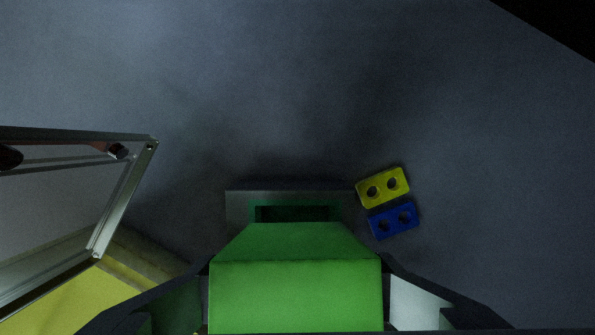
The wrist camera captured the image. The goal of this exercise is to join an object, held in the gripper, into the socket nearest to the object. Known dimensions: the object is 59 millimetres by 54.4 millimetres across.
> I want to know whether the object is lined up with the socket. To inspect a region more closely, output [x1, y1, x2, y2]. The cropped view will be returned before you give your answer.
[180, 105, 410, 335]
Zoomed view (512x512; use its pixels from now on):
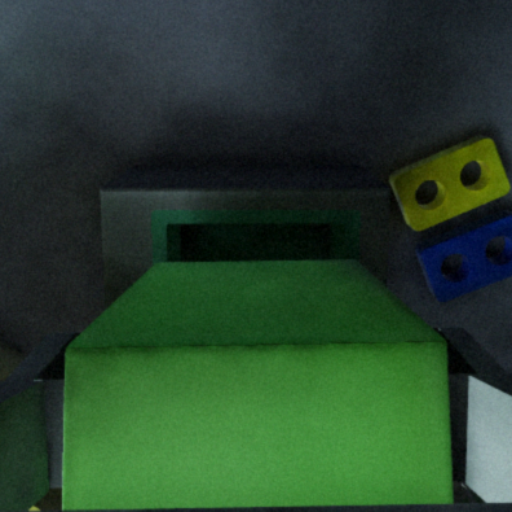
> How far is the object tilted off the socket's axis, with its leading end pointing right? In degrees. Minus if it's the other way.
0
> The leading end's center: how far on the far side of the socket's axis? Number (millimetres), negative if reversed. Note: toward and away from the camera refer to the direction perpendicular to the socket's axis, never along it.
4
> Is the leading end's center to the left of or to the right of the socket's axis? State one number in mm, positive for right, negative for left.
0
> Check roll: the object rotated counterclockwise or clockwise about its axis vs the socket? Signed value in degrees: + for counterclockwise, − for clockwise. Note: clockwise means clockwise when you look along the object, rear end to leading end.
1
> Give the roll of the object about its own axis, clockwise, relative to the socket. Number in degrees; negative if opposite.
-1
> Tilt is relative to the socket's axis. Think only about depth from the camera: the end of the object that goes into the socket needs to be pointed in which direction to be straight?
Toward the camera
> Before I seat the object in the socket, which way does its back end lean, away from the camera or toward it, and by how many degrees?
Toward the camera, by 11 degrees.
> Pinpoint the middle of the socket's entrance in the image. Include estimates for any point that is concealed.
(256, 302)
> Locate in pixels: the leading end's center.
(257, 356)
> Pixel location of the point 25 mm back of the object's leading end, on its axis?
(257, 402)
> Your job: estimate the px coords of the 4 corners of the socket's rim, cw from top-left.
(166, 223), (345, 223), (341, 376), (169, 377)
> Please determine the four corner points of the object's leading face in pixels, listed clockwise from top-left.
(154, 261), (356, 258), (361, 454), (153, 458)
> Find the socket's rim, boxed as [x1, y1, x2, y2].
[166, 223, 345, 377]
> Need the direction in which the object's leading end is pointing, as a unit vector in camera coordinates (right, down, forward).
[-0.01, 0.07, 1.00]
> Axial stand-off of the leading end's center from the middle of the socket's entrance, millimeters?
24 mm
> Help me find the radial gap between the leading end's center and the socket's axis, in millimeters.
4
